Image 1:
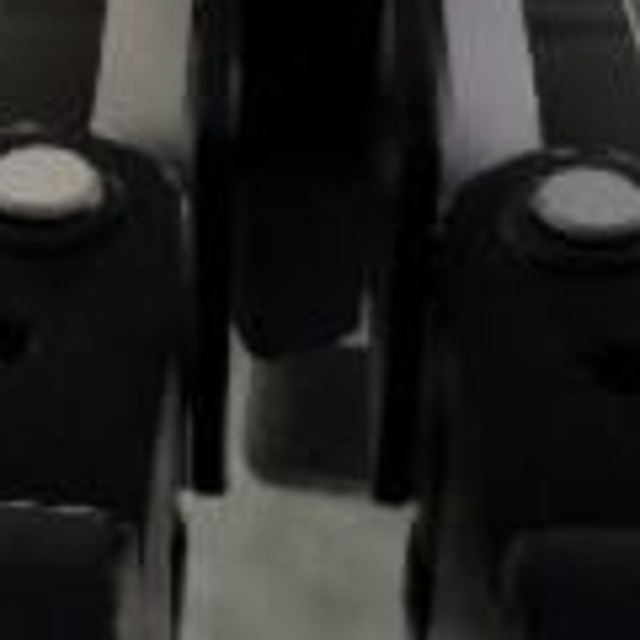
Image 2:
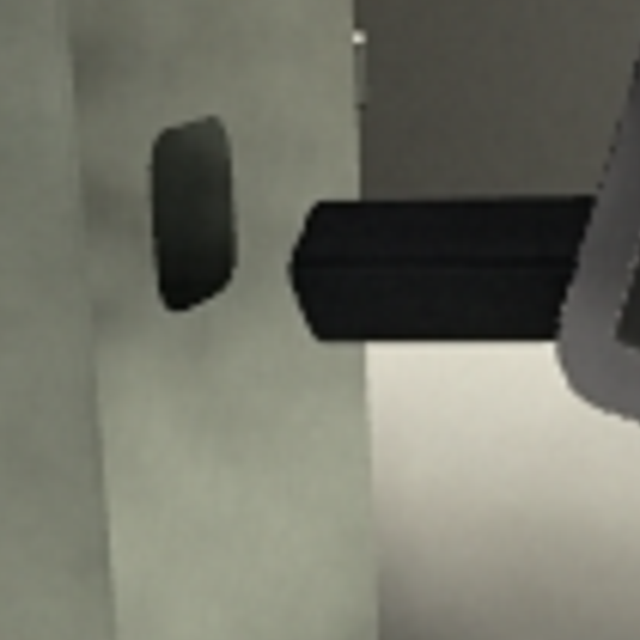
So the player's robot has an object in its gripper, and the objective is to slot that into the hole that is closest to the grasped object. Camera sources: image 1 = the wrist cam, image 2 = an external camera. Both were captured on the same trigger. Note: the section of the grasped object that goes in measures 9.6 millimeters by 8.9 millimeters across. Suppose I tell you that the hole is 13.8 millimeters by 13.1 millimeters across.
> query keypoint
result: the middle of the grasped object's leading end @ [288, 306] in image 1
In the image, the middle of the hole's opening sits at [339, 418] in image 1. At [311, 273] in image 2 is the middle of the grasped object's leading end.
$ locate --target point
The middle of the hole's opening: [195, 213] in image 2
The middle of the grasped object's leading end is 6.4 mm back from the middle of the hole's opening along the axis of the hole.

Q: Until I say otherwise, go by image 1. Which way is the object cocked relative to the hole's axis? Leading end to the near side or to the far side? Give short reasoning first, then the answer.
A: If it were straight, the object would be seen about 34° from end-on
It's seen about 30° from end-on
Its back end leans 34 - 30 = 4° to the near side, so its leading end points to the far side
=> far side
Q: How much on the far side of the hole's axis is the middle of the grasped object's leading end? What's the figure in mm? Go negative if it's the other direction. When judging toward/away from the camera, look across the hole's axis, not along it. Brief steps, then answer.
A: Image 1: leading end at [288, 306], hole at [339, 418]
Image 2: leading end at [311, 273], hole at [195, 213]
Let g be the gap along the axis, d the offset away from image 1's camera, and s the offset to the right in image 1
s ≈ -4.6 mm
In image 1 it looks 7.5 mm out along the axis: 0.51 g + 0.86 d + 0.03 s = 7.5
In image 2 it looks 8.1 mm out along the axis: 0.92 g + 0.08 d - 0.38 s = 8.1
Solving: g = 6.5 mm, d = 5.0 mm
=> 5.0
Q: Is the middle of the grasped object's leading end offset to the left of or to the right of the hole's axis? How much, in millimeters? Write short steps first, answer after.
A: Leading end at [288, 306], hole at [339, 418]
Gap along the axis ≈ 6.4 mm
Pushed straight in, it lands at [284, 353]
Its miss has a component of 62.6 px left
Scale that way ≈ 13.63 px/mm
Offset = 62.6 / 13.63 = 4.6 mm
=> left, 4.6 mm
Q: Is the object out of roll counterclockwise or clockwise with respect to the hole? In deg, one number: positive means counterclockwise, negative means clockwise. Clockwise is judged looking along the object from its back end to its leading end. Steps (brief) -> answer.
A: Across its leading end, its midline runs from [229, 325] to [346, 287]
Matched to the hole, that would run from [226, 299] to [350, 313]
So it's rolled about 29° counterclockwise
=> 29
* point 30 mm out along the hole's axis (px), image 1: [374, 172]
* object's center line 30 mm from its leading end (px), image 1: [302, 58]
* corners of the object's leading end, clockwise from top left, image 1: [208, 278], [323, 241], [369, 334], [251, 374]
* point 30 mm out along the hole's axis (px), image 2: [615, 232]
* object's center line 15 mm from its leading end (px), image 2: [512, 268]
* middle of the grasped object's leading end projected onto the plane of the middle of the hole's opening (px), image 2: [225, 269]
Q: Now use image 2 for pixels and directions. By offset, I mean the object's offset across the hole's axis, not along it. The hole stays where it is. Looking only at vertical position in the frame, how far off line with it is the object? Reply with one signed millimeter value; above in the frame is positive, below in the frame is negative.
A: -3.9 mm
